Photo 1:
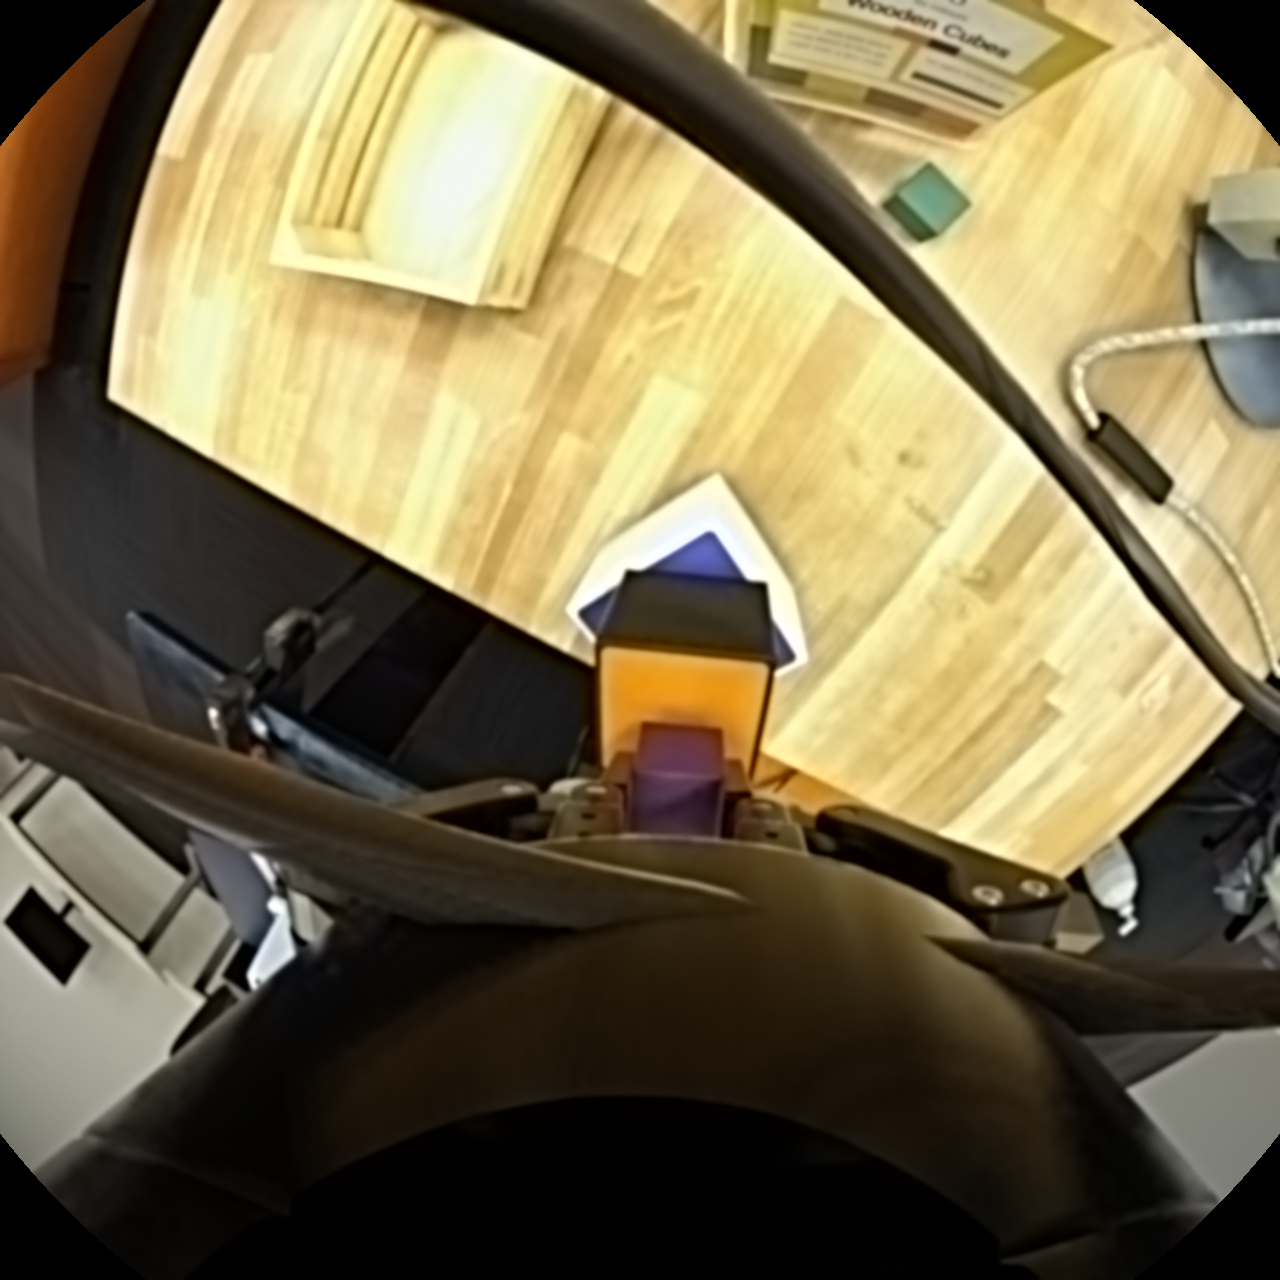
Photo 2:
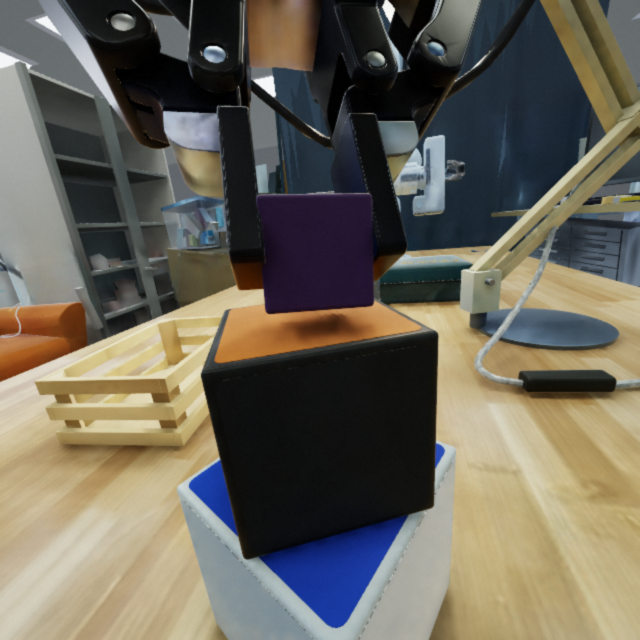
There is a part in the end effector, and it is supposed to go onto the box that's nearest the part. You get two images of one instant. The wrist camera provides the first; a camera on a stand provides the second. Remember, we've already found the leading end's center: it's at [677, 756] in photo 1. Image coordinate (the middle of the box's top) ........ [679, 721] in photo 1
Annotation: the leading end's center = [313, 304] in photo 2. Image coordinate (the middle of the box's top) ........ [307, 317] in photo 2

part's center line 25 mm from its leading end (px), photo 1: [675, 809]
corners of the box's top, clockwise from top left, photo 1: [593, 639], [779, 658], [751, 790], [596, 772]
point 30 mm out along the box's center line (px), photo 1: [669, 790]
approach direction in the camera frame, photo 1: [0.15, -0.50, 0.85]
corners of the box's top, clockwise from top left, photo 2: [223, 308], [362, 289], [441, 330], [198, 371]
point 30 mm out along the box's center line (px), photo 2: [295, 211]
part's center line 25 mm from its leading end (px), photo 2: [308, 205]
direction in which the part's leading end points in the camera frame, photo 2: [0.05, 0.98, 0.18]
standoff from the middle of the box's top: 6 mm
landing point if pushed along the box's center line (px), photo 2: [315, 325]
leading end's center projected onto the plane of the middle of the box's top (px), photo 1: [679, 743]
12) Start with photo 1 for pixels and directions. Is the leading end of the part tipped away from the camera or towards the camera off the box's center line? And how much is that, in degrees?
away, 6°
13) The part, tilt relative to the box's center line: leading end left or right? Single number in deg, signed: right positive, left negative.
-3
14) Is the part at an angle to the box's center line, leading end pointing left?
yes
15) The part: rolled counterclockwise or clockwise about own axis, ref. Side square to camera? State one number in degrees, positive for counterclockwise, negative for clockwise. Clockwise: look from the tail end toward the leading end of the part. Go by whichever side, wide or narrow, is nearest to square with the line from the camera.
-4
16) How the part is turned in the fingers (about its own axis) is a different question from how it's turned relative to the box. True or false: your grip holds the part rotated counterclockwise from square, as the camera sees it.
False
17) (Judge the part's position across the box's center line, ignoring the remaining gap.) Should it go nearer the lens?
Yes
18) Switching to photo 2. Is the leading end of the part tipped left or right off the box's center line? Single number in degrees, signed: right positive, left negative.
-3
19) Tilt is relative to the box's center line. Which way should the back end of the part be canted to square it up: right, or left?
It should be canted left.
